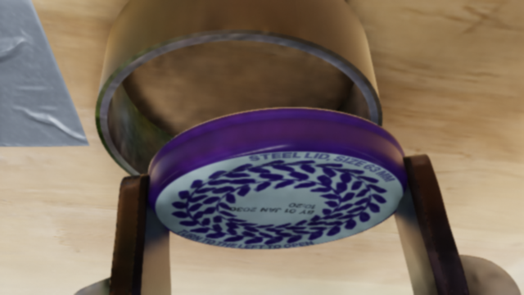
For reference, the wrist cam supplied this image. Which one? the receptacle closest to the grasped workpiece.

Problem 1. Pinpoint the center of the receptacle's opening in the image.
(241, 138)
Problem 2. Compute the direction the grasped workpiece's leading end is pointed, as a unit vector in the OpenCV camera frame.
[-0.05, -0.87, 0.50]
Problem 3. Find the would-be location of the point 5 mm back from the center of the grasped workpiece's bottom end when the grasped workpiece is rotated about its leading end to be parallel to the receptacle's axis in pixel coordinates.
(277, 194)
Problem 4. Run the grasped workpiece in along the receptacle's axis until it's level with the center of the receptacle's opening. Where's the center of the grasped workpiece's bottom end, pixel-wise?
(274, 126)
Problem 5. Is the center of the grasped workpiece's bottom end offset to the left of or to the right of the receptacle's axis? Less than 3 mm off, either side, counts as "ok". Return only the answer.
right
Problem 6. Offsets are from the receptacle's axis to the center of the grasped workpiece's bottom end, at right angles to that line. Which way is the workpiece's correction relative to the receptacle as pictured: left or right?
Left
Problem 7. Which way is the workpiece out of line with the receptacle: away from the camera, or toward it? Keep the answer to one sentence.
It is out of line toward the camera.
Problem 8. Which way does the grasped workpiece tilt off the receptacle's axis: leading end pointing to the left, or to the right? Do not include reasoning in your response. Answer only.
left
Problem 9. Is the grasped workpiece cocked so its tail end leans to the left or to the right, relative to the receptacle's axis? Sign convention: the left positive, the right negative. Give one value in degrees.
-1.7
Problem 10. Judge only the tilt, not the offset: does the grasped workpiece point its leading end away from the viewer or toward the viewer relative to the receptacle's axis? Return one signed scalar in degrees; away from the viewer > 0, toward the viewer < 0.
-5.4
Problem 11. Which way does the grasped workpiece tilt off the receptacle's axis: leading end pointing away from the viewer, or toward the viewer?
toward
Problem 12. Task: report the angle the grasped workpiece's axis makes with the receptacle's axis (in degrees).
5.7
